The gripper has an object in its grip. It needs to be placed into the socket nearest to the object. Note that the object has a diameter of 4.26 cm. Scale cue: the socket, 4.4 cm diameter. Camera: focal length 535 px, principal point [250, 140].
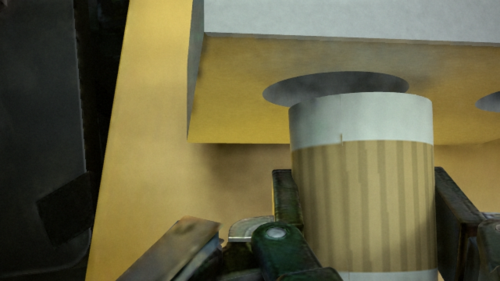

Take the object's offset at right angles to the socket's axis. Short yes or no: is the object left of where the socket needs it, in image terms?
No
